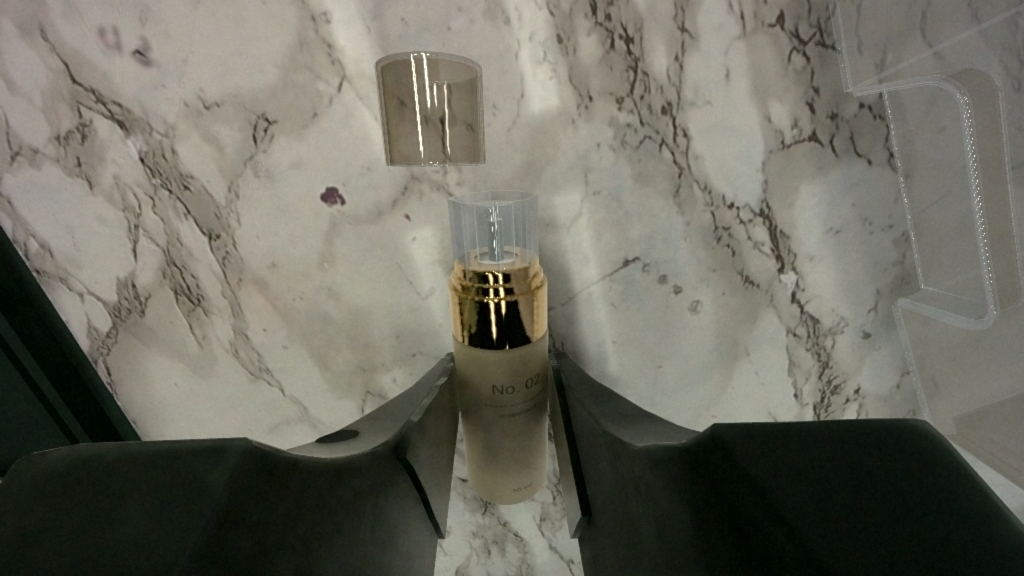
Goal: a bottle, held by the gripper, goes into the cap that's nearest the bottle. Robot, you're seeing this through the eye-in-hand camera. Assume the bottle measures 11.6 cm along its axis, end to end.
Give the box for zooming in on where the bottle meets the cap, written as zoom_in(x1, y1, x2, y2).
zoom_in(290, 140, 710, 560)
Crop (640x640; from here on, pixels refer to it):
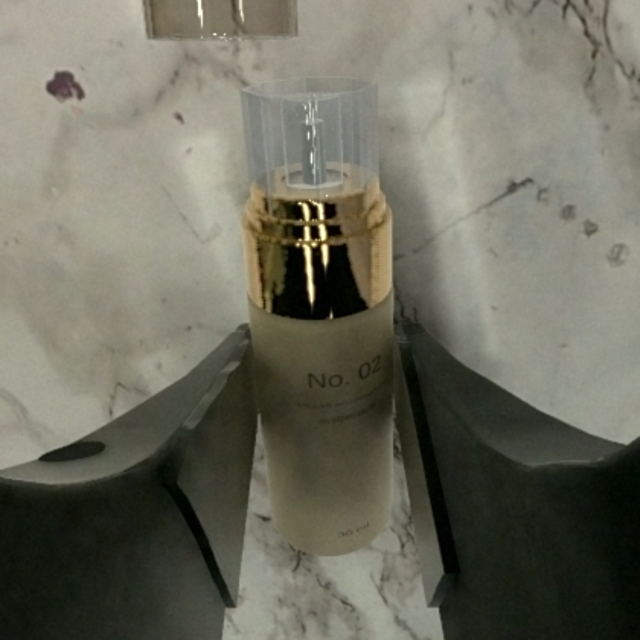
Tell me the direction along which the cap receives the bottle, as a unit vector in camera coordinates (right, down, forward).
[-0.02, -0.95, -0.30]
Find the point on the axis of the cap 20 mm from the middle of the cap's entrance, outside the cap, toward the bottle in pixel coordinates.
(230, 129)
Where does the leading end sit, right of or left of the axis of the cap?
right
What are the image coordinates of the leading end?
(309, 85)
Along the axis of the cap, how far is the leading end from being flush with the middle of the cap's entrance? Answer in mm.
10 mm
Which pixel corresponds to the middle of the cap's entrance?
(224, 39)
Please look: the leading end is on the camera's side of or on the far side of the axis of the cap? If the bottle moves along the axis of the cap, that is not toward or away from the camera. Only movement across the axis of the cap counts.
camera's side
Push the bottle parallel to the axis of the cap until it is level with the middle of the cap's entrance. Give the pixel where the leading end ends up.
(308, 36)
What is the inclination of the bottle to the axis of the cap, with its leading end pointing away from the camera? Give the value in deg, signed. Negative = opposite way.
-5
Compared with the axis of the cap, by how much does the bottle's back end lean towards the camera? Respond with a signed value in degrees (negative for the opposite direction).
-5
